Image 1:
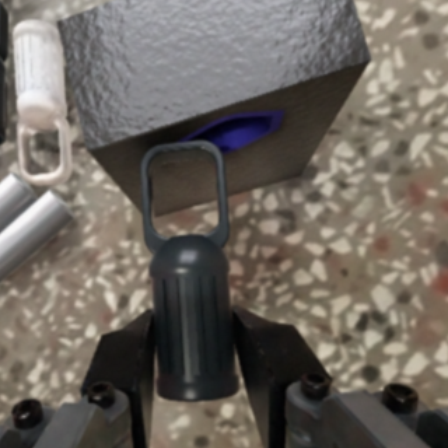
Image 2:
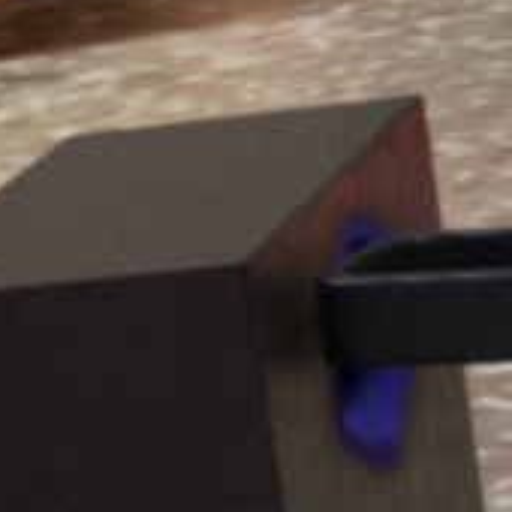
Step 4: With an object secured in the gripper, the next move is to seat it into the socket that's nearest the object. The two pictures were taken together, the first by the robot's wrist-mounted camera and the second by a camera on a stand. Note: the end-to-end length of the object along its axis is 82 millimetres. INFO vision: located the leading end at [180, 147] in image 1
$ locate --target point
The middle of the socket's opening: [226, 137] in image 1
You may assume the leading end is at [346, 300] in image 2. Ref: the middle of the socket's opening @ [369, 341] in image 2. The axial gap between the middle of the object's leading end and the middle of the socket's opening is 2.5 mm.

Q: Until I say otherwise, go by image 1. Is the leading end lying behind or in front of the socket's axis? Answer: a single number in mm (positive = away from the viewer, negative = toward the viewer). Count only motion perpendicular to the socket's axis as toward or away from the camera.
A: -10
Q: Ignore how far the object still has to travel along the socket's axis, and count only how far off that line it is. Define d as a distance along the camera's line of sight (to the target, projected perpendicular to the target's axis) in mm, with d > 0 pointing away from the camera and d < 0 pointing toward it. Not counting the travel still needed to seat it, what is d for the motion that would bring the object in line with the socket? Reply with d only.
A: 10
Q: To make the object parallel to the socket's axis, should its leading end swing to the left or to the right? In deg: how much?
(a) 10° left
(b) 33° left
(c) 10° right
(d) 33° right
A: a
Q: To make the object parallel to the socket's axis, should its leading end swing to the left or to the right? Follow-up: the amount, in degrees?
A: 10° left
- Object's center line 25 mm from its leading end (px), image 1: [185, 220]
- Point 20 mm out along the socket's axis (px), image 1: [240, 190]
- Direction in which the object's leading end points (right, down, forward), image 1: [-0.07, -1.00, 0.04]
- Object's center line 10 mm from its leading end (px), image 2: [428, 296]
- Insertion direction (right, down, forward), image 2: [-0.92, 0.08, 0.38]
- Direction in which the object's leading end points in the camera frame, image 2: [-0.85, 0.01, 0.53]
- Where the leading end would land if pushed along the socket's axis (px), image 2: [324, 302]
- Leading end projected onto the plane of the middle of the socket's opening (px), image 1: [178, 140]
